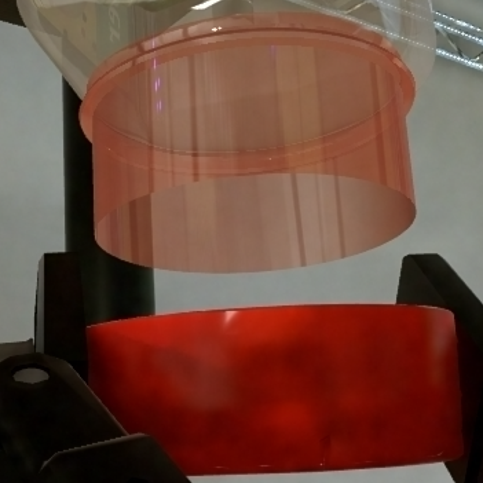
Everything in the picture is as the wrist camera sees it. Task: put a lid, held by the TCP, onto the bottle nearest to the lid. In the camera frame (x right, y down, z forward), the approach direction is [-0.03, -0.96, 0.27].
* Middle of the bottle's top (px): (245,119)
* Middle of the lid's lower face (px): (259,326)
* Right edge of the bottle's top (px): (416,104)
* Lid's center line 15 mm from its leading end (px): (265,428)
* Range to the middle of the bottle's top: 16.2 cm
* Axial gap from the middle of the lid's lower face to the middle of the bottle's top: 33.3 mm
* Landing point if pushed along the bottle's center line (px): (244,119)
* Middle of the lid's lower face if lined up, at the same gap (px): (259,326)

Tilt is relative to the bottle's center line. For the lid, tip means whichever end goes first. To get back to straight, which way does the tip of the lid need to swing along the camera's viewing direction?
Away from the camera

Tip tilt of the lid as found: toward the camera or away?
As found, the tip is tilted 7° toward the camera.
